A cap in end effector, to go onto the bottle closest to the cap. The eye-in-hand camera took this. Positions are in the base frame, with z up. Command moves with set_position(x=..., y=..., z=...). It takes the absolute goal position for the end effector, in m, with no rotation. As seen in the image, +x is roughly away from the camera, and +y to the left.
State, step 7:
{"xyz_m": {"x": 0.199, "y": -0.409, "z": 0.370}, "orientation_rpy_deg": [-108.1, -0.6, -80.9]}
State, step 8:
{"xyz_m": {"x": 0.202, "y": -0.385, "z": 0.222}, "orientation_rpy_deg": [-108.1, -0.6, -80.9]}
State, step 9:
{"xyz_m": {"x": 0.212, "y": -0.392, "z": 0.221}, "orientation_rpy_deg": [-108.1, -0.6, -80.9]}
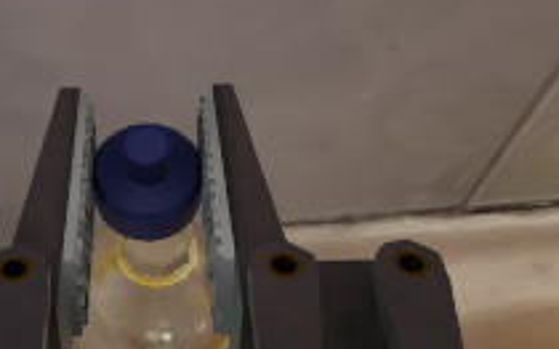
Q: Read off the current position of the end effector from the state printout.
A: {"x": 0.212, "y": -0.392, "z": 0.221}
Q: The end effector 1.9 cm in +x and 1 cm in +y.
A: set_position(x=0.231, y=-0.382, z=0.221)
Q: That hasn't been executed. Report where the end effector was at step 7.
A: {"x": 0.199, "y": -0.409, "z": 0.370}
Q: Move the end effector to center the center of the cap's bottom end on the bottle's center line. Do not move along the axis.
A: set_position(x=0.215, y=-0.394, z=0.221)
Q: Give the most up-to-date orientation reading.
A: [-108.1, -0.6, -80.9]
